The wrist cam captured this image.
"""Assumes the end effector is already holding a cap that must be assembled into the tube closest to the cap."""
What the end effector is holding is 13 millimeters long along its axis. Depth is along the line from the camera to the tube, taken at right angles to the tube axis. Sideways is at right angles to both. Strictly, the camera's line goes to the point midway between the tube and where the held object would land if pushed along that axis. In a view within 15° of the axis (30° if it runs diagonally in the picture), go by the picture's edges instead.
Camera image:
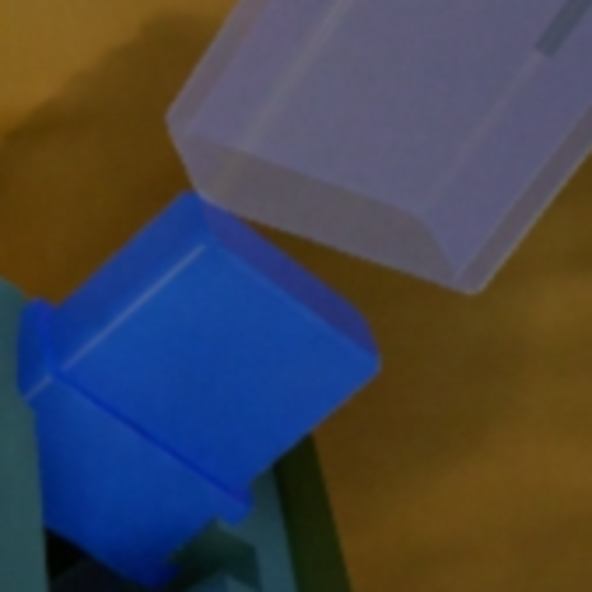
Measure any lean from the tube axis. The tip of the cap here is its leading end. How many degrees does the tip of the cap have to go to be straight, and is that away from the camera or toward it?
7°, toward the camera

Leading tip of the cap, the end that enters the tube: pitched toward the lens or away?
Away

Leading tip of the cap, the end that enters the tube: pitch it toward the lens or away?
Toward the lens

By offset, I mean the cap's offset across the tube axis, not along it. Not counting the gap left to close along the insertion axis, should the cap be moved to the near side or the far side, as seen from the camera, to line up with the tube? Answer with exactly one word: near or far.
near

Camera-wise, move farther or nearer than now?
Nearer

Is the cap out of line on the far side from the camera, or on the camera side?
On the far side from the camera, 6 mm.

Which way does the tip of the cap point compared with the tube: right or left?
Right

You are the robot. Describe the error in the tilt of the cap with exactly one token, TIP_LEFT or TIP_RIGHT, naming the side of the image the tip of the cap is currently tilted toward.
TIP_RIGHT

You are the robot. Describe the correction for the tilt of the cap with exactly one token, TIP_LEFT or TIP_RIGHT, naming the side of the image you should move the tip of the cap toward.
TIP_LEFT
